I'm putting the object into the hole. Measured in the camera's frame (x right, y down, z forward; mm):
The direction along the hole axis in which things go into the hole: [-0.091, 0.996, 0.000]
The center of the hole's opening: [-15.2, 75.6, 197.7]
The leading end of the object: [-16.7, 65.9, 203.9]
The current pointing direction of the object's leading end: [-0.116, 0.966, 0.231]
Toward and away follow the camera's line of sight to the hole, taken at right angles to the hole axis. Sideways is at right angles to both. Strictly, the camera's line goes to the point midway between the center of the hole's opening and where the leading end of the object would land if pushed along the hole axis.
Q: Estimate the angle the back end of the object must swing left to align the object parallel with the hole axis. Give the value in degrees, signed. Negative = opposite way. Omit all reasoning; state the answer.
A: 0.9
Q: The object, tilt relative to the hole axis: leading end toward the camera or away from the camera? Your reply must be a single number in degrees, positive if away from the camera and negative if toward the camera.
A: 13.4
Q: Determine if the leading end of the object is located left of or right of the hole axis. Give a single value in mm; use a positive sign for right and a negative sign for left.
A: -2
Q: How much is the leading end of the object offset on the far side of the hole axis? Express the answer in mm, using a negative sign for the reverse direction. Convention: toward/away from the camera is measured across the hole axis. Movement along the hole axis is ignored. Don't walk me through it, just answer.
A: 6
